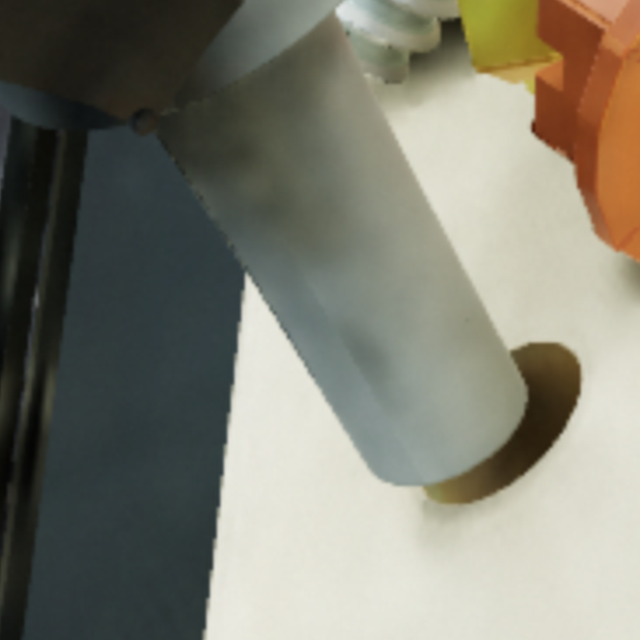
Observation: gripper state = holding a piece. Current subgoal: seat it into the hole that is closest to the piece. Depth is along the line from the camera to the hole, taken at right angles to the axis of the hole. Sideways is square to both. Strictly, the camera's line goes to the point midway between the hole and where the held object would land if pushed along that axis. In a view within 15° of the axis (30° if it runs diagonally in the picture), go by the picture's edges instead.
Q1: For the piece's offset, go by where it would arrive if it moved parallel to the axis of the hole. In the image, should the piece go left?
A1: No
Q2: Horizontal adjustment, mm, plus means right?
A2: 3 mm
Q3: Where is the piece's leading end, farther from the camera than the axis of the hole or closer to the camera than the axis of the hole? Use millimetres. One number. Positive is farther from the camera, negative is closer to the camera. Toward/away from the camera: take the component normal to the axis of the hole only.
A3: -2
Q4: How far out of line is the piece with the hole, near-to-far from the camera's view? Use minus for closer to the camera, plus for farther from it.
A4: -2 mm
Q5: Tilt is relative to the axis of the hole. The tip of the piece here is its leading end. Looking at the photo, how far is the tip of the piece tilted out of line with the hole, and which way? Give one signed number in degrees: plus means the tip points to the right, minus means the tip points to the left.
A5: -12°
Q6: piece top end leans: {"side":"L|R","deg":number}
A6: {"side":"R","deg":12}
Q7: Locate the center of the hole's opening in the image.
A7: [498, 422]
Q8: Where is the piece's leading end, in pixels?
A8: [446, 425]
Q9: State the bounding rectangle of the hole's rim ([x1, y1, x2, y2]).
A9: [417, 342, 581, 503]
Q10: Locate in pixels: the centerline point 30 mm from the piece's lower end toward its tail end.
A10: [282, 139]
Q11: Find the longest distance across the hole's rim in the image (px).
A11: 202 px
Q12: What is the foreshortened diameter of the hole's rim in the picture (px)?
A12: 108 px
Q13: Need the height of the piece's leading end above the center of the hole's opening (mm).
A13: 4 mm
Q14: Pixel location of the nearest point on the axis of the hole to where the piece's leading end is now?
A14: [464, 388]
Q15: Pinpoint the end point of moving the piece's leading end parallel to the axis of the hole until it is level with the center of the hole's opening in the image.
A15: [480, 459]
